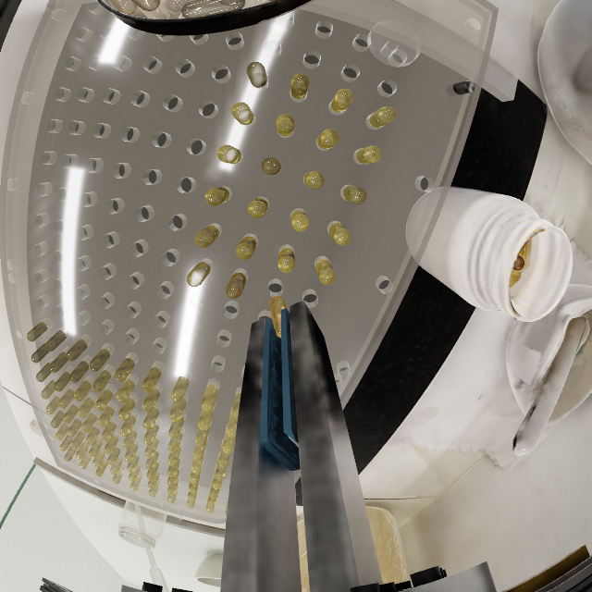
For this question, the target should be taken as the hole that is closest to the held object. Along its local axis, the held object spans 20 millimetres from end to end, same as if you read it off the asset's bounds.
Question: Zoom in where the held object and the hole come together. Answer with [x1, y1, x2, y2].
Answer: [220, 250, 320, 350]
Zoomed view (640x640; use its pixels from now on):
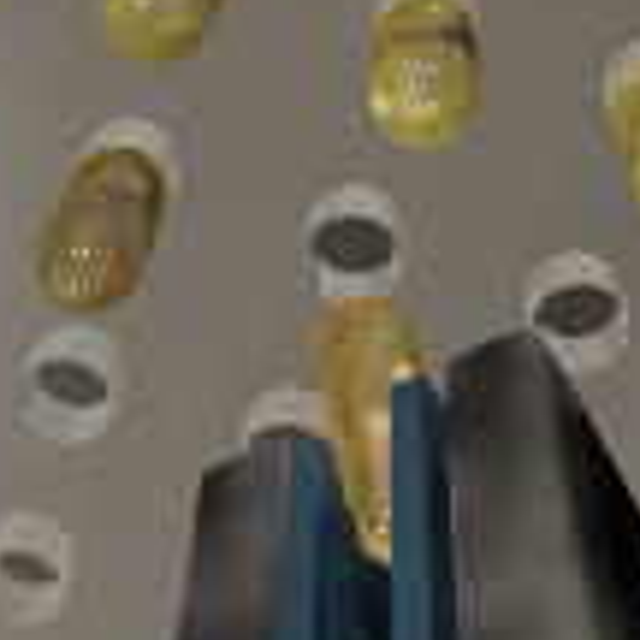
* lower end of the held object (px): [354, 311]
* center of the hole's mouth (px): [351, 261]
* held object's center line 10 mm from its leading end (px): [382, 430]
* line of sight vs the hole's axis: 22°
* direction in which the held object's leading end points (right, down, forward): [-0.21, -0.69, 0.69]
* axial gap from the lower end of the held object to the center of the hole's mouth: 4 mm
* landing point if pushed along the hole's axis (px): [357, 286]
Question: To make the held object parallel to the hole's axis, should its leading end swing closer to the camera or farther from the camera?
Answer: farther
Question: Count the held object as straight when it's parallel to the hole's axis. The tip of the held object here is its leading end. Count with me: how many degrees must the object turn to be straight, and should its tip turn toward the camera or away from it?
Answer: 20 degrees, away from the camera.
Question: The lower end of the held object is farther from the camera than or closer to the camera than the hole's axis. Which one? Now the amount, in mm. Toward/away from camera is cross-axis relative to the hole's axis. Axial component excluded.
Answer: 2 mm farther
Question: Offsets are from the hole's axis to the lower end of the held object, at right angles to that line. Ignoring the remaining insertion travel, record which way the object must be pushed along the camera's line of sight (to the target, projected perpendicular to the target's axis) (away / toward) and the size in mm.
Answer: Toward, 2 mm
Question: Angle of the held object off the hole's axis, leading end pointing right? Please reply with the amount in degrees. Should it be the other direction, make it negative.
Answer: -13
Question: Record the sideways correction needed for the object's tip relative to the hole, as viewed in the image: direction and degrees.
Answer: Right, 13°
